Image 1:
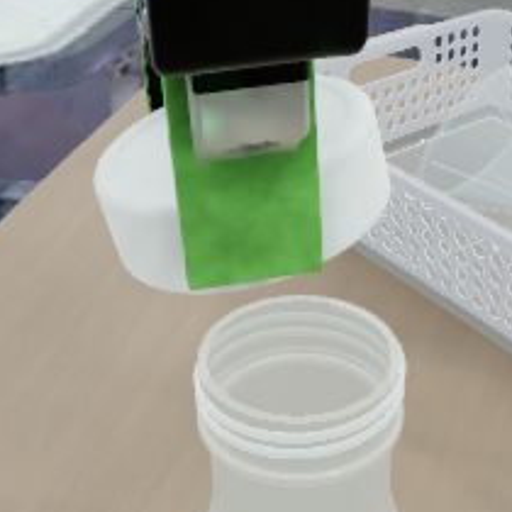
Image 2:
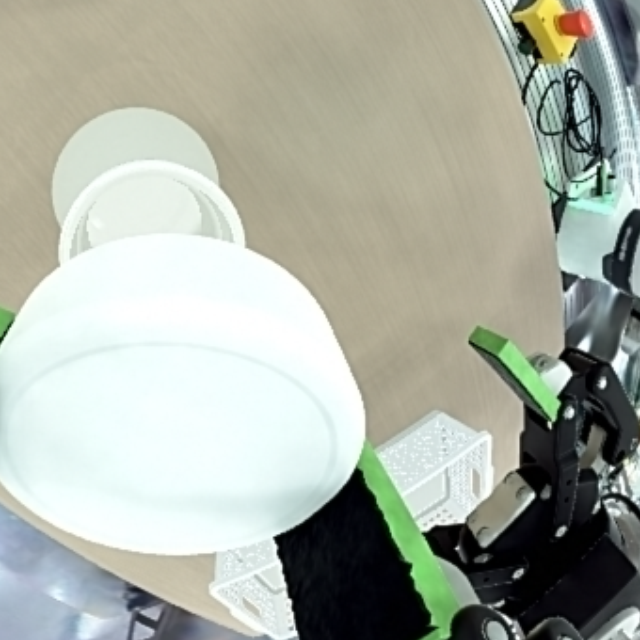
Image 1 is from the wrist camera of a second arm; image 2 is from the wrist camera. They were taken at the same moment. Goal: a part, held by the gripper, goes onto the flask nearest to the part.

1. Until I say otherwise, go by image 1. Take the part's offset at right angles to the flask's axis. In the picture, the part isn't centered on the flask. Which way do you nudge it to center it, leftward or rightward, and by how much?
Rightward, 8.7 mm
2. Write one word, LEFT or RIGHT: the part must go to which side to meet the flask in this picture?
RIGHT
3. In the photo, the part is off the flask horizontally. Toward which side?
The left side
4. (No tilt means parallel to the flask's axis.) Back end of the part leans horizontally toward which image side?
Left
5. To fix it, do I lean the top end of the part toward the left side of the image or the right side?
Right side
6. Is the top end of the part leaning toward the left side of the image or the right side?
Left side
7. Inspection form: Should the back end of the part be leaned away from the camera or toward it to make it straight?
The back end should be leaned 2° toward the camera.
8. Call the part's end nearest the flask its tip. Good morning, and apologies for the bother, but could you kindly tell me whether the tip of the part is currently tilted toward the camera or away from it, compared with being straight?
Toward
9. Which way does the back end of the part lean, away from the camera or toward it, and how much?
Away from the camera, 2 degrees.
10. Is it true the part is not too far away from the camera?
Yes
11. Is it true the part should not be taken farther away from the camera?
No
